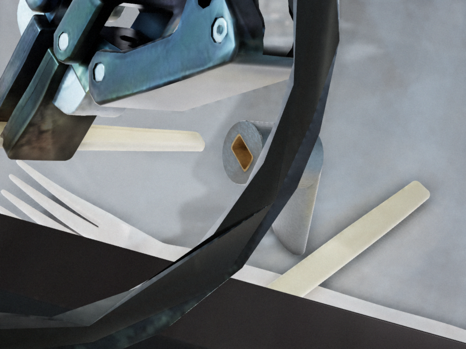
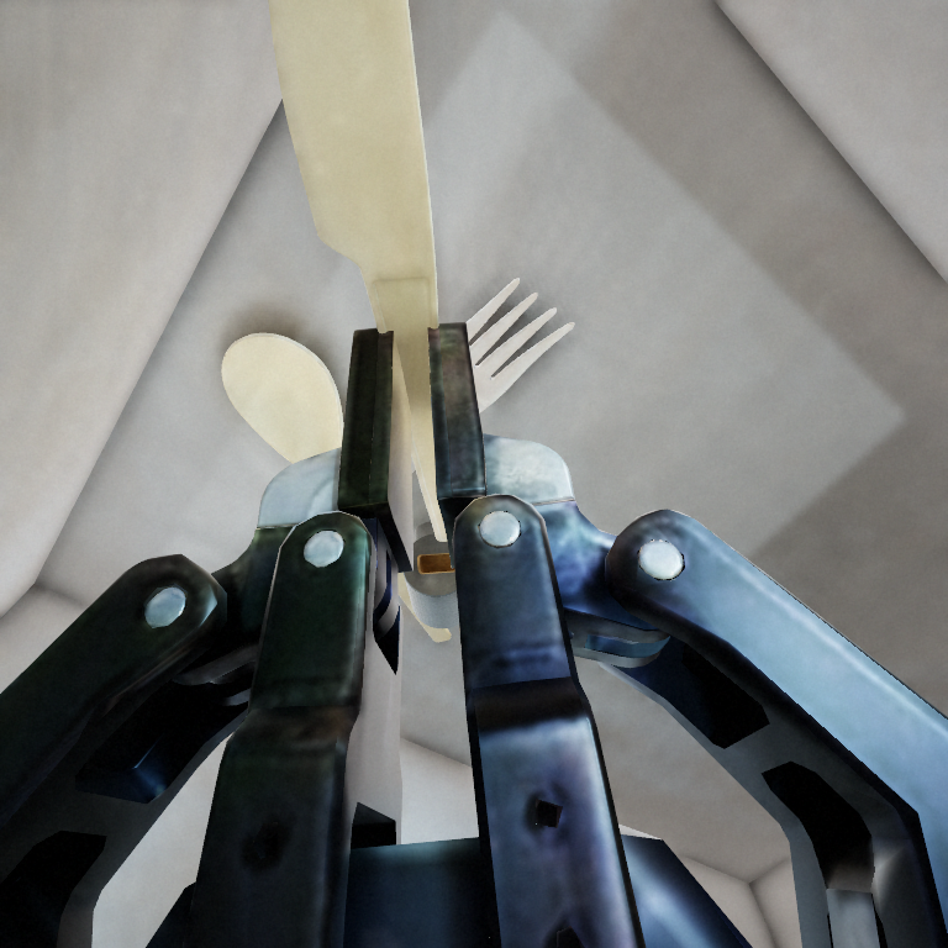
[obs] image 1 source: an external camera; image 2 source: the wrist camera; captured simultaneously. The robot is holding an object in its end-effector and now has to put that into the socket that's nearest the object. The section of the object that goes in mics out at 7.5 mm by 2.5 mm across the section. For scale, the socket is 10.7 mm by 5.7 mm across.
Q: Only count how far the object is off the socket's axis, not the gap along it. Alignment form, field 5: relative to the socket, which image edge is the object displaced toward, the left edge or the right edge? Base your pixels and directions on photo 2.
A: Right edge
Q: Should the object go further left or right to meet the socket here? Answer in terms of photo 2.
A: left
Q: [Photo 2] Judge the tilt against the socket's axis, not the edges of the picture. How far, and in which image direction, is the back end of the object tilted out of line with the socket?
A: 2° to the left
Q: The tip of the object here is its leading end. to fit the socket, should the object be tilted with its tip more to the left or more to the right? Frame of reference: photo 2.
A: left
